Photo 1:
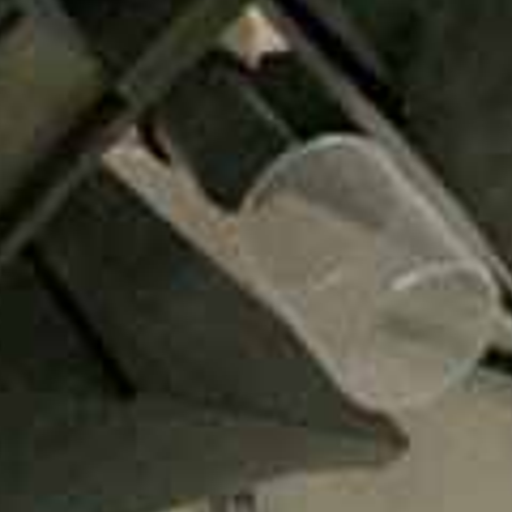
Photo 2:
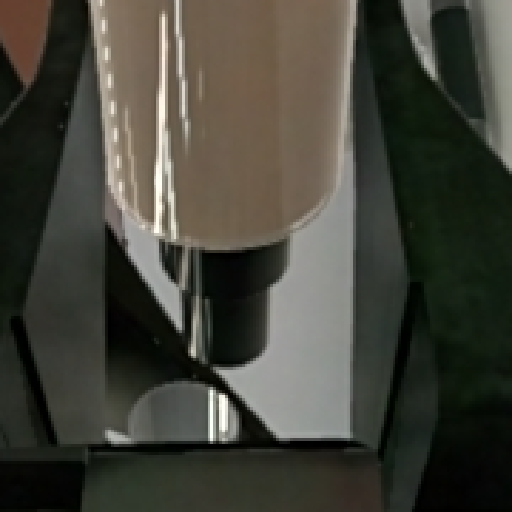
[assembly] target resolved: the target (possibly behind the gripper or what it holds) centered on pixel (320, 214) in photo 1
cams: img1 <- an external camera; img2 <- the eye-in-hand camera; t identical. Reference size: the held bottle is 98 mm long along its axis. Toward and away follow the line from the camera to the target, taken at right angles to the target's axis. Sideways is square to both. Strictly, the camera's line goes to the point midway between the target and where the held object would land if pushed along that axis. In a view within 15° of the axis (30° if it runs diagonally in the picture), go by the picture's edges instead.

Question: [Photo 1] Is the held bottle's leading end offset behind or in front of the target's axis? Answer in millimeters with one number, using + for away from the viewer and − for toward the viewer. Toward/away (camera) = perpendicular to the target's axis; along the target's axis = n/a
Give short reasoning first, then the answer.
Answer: Photo 1: leading end at (250, 171), target at (320, 214)
Photo 2: leading end at (226, 340), target at (183, 423)
Let g be the gap along the axis, d the offset away from photo 1's camera, and s the offset to the right in photo 1
s ≈ -3.7 mm
In photo 1 it looks 11.7 mm out along the axis: 0.68 g - 0.73 d - 0.02 s = 11.7
In photo 2 it looks 8.7 mm across the axis (right is positive): 0.85 d - 0.53 s = 8.7
Solving: g = 25.6 mm, d = 7.9 mm
Final answer: 7.9
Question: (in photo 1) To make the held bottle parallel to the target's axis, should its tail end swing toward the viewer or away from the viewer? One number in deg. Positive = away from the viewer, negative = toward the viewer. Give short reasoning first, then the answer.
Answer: Leading end at (250, 171)
20 mm back along its center line: (201, 111)
If it were straight, that would be at (204, 112)
The difference has a component of 1.8 px toward the viewer
At about 4.96 px/mm, that's 1.8 / 4.96 = 0.4 mm
Its tail end leans asin(0.4 / 20) = 1° that way, so its leading end points away from the viewer
Final answer: 1
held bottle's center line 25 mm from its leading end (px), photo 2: (225, 238)
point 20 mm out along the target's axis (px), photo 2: (180, 357)
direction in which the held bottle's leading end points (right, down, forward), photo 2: [0.07, 0.70, 0.71]
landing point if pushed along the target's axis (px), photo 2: (226, 426)
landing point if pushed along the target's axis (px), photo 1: (324, 267)
